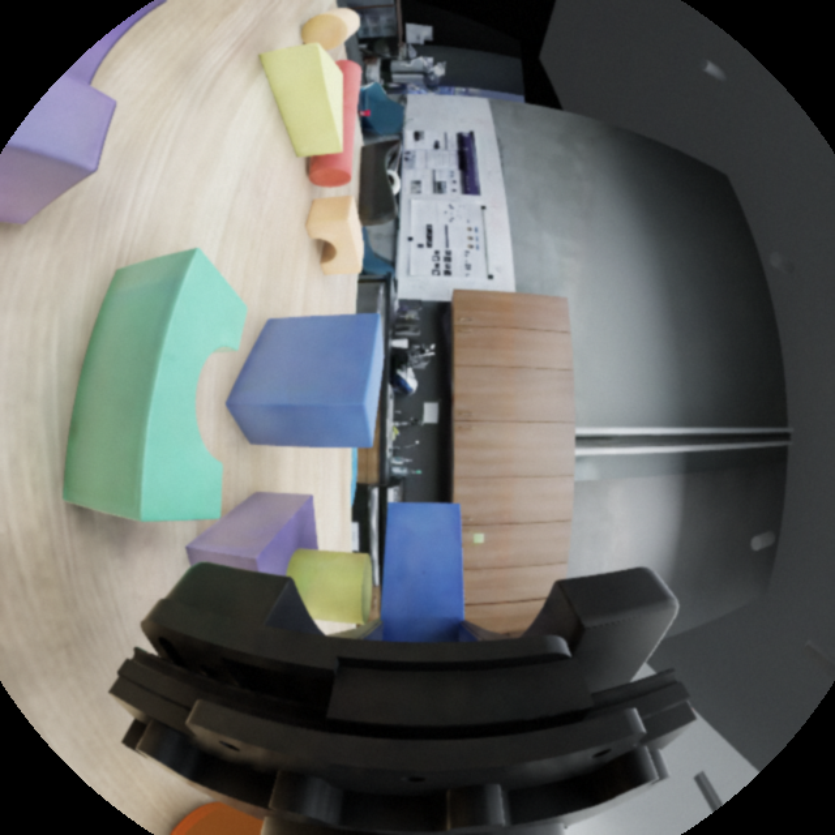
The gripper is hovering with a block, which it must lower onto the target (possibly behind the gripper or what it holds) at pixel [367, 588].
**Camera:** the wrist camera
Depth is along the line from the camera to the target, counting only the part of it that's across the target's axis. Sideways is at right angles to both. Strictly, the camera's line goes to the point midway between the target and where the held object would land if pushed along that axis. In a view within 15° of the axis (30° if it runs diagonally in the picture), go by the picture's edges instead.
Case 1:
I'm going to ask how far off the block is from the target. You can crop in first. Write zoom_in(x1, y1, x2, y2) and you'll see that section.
zoom_in(300, 470, 500, 670)
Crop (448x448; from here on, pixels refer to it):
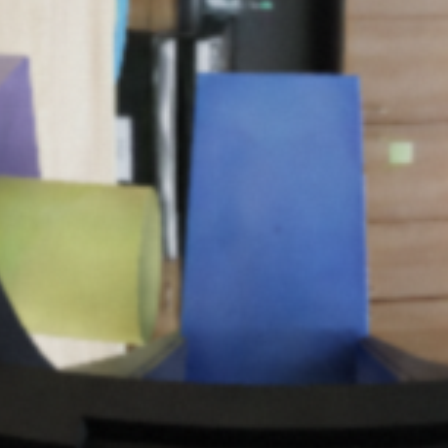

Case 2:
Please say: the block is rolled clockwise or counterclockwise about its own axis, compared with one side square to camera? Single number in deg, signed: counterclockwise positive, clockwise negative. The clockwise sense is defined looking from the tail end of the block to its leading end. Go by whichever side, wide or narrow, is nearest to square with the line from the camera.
-10

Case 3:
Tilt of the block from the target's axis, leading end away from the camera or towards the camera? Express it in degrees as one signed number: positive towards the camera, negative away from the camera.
0

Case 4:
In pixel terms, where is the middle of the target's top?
(151, 265)

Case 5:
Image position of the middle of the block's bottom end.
(199, 266)

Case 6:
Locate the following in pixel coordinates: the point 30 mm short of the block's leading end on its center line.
(322, 269)

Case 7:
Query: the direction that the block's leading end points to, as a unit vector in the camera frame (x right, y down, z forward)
[-1.00, -0.01, 0.02]

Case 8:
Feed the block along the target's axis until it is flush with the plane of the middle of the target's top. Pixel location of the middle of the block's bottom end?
(159, 265)

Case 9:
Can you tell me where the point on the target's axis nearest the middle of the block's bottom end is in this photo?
(194, 267)

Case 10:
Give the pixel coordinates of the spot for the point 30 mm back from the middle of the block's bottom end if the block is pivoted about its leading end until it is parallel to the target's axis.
(322, 268)
